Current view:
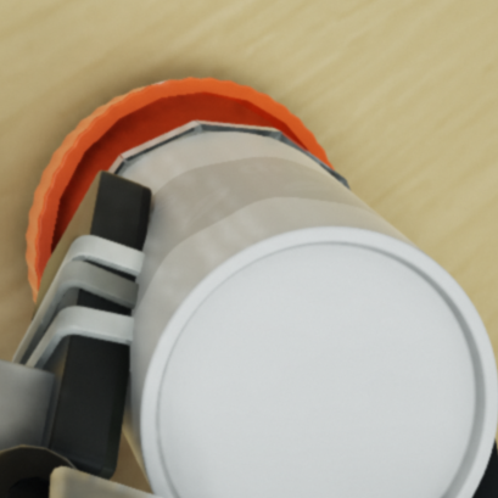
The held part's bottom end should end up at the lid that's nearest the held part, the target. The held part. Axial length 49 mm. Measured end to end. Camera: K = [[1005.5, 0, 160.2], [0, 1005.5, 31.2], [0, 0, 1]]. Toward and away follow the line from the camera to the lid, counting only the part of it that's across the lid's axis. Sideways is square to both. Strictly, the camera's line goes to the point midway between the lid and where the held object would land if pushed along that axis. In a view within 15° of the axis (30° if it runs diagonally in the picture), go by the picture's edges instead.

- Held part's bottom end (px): (217, 274)
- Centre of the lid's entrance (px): (201, 246)
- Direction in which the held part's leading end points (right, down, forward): [-0.16, -0.03, 0.99]
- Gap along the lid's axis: 7.1 mm
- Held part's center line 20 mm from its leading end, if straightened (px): (279, 299)
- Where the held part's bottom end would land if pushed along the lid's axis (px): (198, 267)
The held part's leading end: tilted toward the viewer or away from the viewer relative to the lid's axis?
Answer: Away
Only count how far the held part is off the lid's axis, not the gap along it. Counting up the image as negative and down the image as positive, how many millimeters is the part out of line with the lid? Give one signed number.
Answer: +3.0 mm
